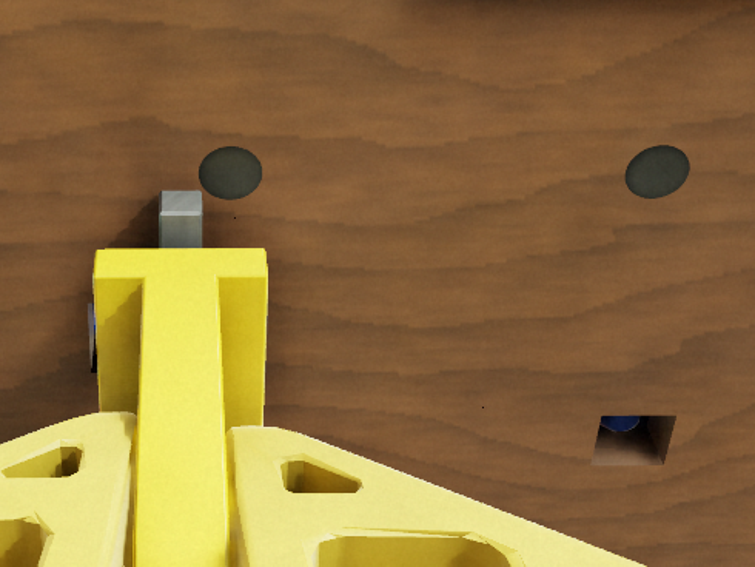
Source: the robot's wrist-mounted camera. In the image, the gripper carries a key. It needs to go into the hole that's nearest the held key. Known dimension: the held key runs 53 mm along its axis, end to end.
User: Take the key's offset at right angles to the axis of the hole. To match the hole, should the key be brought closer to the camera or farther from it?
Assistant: Farther
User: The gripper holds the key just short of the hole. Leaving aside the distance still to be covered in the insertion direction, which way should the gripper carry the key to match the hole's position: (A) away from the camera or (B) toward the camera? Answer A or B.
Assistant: A
